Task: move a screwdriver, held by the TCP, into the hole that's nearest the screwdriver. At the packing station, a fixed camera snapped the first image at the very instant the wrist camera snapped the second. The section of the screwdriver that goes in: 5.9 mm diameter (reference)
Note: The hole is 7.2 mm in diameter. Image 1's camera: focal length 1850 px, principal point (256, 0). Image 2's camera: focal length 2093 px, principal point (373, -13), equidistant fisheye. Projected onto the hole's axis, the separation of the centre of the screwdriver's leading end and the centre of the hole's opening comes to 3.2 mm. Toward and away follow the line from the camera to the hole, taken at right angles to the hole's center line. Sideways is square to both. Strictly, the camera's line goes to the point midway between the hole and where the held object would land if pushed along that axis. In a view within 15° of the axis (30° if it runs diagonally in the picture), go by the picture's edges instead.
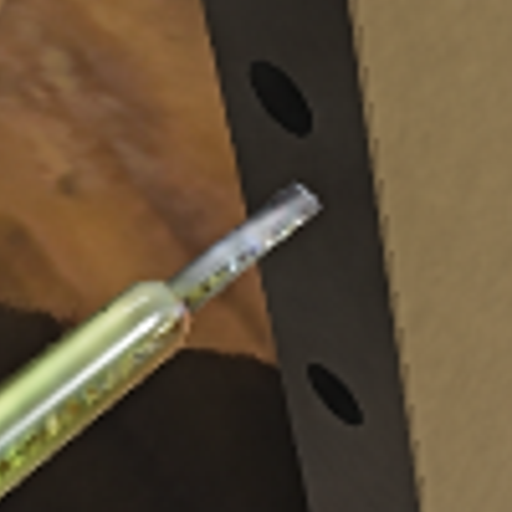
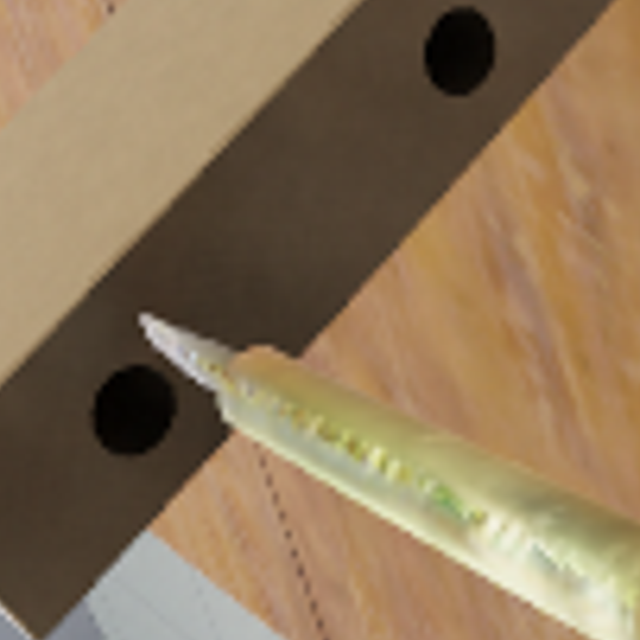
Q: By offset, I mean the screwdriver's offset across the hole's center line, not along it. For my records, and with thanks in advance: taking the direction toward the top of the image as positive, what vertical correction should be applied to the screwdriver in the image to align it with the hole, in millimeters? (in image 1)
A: +7.1 mm
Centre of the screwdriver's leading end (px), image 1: (308, 194)
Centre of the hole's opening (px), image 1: (280, 98)
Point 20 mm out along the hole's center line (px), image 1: (83, 250)
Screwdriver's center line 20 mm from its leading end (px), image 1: (109, 352)
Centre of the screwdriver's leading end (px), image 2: (149, 330)
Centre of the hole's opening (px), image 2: (134, 411)
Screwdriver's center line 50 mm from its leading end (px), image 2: (580, 560)
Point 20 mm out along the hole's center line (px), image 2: (272, 491)
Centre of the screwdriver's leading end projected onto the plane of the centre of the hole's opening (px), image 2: (129, 320)
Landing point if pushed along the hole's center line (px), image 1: (337, 170)
